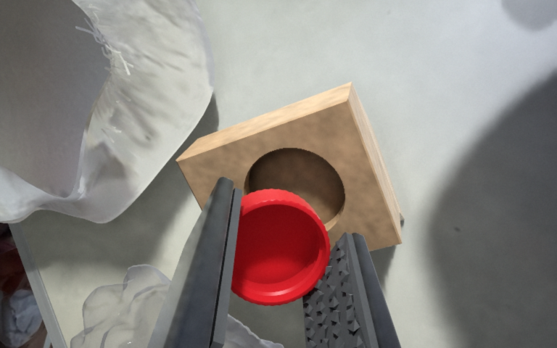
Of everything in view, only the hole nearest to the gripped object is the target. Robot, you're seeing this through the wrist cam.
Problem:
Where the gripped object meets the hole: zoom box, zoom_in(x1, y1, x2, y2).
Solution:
zoom_in(200, 60, 460, 320)
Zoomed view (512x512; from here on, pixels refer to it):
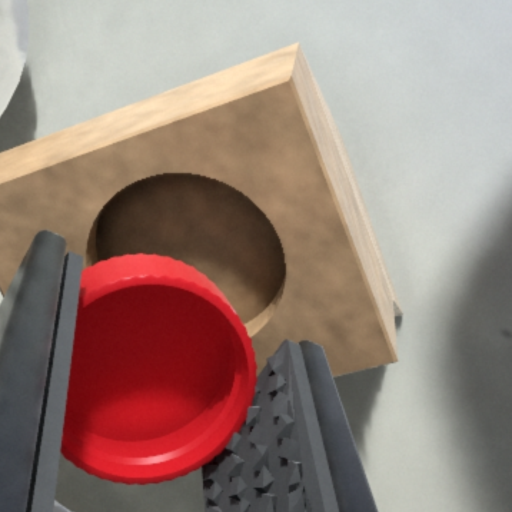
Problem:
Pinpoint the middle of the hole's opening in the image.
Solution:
(184, 267)
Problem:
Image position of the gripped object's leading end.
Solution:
(136, 351)
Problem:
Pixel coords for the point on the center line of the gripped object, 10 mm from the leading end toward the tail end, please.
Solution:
(145, 379)
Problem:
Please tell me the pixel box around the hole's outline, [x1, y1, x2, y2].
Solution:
[86, 172, 285, 354]
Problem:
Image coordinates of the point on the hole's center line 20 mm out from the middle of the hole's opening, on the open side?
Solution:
(163, 324)
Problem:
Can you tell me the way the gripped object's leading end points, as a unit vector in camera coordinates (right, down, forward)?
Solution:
[-0.14, -0.24, 0.96]
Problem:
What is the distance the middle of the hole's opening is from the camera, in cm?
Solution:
16.2 cm
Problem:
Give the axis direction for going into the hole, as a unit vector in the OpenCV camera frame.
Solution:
[0.19, -0.41, 0.89]
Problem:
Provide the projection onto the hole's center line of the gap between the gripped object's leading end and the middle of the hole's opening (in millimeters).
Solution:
31.7 mm
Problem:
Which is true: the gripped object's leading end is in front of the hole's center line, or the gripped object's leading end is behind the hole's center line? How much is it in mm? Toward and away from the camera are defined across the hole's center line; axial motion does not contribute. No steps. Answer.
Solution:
In front, 1.4 mm
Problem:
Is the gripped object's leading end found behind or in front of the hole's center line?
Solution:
In front
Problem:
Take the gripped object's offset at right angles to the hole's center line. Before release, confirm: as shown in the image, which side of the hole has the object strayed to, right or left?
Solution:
Left
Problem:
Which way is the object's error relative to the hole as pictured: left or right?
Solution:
Left
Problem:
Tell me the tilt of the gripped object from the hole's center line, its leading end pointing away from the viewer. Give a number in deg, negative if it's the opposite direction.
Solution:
16
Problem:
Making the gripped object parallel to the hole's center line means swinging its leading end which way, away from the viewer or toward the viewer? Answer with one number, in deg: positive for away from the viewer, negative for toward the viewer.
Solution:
-16
